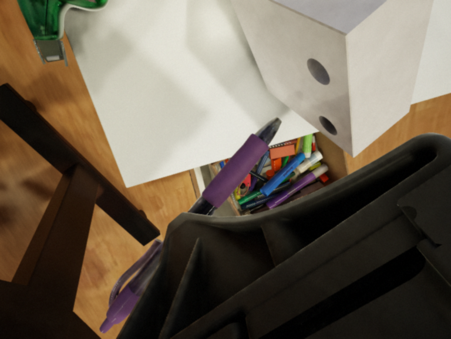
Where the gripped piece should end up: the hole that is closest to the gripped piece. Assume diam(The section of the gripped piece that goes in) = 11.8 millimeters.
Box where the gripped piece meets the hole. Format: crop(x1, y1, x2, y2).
crop(200, 30, 370, 200)
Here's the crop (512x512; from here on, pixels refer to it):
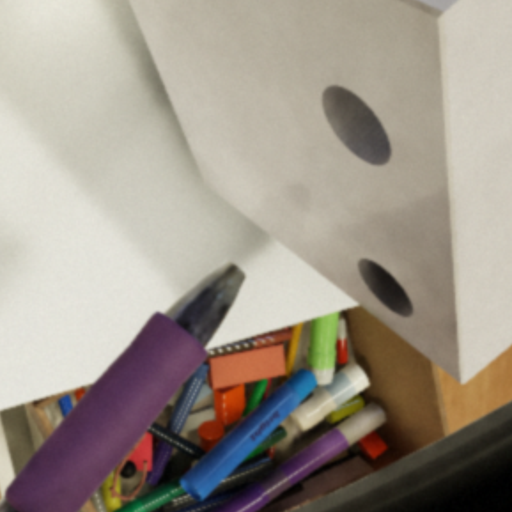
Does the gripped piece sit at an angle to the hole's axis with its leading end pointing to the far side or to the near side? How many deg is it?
Near side, 0.4°
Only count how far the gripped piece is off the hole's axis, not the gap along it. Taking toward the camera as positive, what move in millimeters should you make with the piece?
2.7 mm
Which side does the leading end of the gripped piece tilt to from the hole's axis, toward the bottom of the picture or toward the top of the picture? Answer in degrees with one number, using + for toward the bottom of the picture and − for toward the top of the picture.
-10.1
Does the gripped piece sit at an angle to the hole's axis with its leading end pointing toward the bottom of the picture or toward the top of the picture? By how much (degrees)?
Up, 10.1°
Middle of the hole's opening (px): (355, 126)
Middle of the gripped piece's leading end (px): (236, 268)
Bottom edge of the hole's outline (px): (386, 164)
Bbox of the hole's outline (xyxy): [321, 85, 391, 165]
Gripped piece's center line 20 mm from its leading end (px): (159, 360)
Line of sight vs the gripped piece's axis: 77.9°
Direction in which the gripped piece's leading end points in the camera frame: [0.64, -0.77, -0.04]
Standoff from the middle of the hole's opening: 29.0 mm
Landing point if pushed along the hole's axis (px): (370, 155)
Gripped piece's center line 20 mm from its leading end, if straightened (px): (144, 346)
